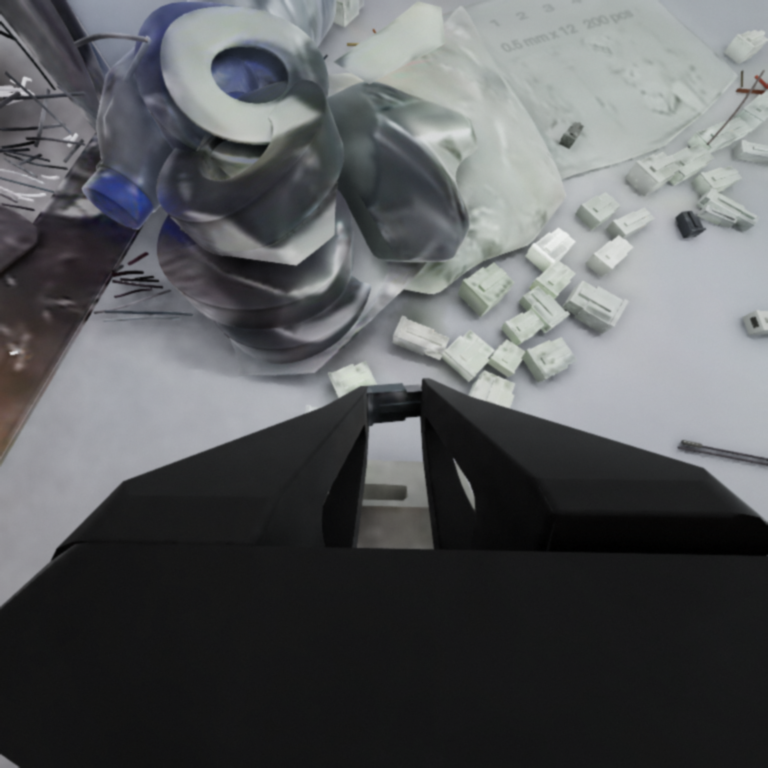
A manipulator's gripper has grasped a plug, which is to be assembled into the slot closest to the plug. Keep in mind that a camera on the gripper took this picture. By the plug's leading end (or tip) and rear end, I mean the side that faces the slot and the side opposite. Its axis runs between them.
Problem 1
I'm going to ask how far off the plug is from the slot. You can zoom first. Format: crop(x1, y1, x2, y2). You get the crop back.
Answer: crop(300, 340, 500, 540)
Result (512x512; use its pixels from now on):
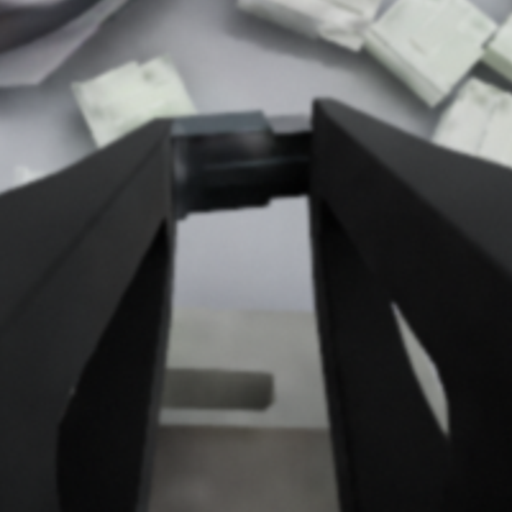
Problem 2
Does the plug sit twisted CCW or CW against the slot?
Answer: It sits twisted 11° CCW.
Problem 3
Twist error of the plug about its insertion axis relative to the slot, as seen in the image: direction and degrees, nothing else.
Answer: counterclockwise 11°
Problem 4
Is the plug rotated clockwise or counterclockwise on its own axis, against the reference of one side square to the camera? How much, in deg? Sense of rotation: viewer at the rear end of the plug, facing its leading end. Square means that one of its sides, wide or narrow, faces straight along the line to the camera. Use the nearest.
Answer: 13 degrees counterclockwise
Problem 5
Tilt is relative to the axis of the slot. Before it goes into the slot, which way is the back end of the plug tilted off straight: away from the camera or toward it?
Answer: The back end is tilted 11° toward the camera.
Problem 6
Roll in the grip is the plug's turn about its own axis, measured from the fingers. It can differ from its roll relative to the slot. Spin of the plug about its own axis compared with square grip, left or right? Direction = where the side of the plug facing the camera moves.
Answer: Right
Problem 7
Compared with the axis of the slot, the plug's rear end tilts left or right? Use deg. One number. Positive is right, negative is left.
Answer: -1
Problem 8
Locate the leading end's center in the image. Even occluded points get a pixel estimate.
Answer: (240, 201)
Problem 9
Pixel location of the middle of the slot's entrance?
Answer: (196, 388)
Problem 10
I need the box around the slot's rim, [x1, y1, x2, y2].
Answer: [114, 366, 277, 411]
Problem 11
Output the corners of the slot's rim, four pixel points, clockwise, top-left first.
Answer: (122, 366), (272, 371), (277, 411), (114, 407)
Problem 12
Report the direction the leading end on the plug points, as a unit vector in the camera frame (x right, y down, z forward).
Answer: [-0.01, 0.90, 0.43]
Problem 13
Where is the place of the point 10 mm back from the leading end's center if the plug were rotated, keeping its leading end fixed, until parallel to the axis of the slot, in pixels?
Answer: (243, 129)
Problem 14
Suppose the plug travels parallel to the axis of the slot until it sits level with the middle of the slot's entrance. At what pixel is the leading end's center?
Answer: (233, 389)
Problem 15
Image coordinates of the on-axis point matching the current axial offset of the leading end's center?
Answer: (201, 200)
